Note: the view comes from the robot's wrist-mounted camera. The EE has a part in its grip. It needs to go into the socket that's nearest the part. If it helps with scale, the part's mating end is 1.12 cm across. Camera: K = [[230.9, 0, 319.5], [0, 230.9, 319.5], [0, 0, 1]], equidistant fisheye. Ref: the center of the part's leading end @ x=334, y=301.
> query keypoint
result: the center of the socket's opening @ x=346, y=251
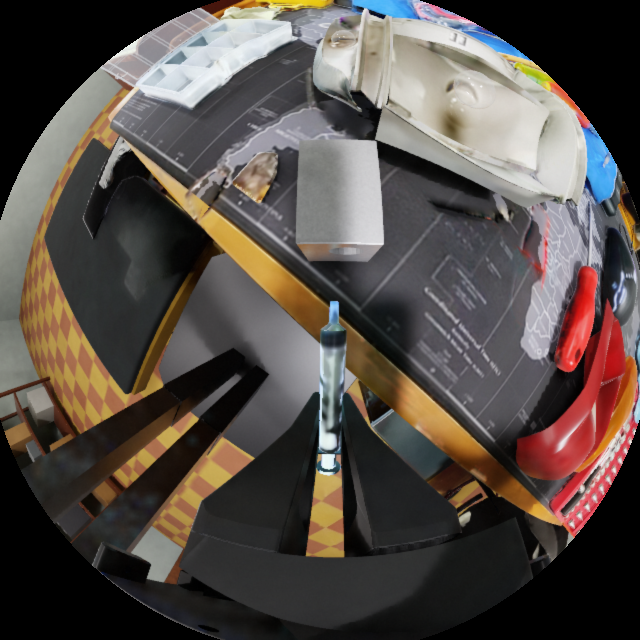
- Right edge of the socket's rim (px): x=364, y=251
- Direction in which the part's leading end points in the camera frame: [0.02, -0.99, -0.10]
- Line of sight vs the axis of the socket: 78.5 deg
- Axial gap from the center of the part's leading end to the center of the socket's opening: 21.4 mm
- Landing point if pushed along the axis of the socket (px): x=334, y=251
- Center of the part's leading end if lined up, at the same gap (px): x=346, y=301
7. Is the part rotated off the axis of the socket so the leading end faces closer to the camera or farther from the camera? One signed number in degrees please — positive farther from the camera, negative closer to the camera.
0.0
